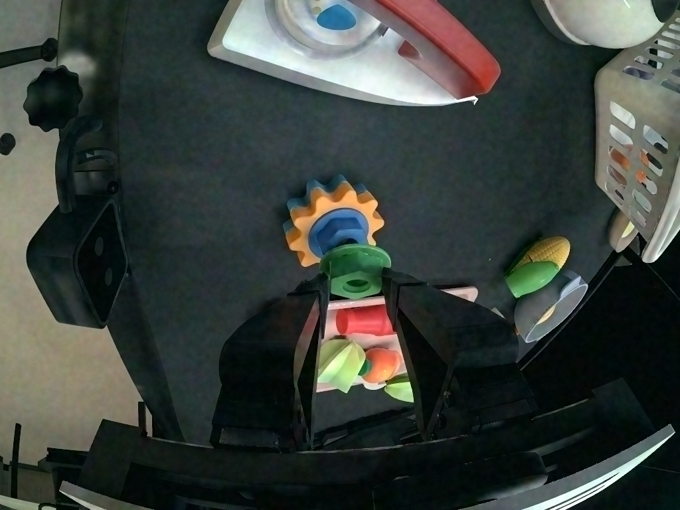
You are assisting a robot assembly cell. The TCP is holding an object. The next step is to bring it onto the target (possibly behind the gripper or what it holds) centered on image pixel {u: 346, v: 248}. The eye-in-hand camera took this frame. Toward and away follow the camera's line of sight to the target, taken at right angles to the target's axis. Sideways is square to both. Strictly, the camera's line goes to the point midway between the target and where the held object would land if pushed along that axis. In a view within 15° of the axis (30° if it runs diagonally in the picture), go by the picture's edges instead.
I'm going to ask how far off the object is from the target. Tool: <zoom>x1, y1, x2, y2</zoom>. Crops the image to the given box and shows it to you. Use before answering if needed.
<zoom>310, 200, 430, 320</zoom>
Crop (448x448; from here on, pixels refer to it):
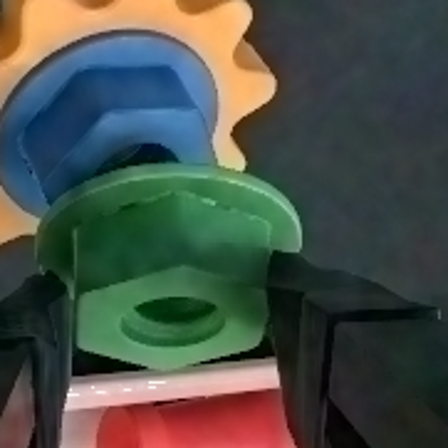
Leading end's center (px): (167, 238)
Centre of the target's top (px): (135, 182)
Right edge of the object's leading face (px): (297, 212)
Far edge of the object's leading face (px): (205, 299)
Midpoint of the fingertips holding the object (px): (162, 280)
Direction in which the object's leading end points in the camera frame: [-0.02, -0.82, 0.56]
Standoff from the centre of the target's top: 12 mm
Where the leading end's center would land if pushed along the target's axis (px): (135, 179)
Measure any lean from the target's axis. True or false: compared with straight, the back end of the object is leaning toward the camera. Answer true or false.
false
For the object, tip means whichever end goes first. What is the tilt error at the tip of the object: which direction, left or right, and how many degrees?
Right, 21°
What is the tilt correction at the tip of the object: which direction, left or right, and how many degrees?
Left, 21°
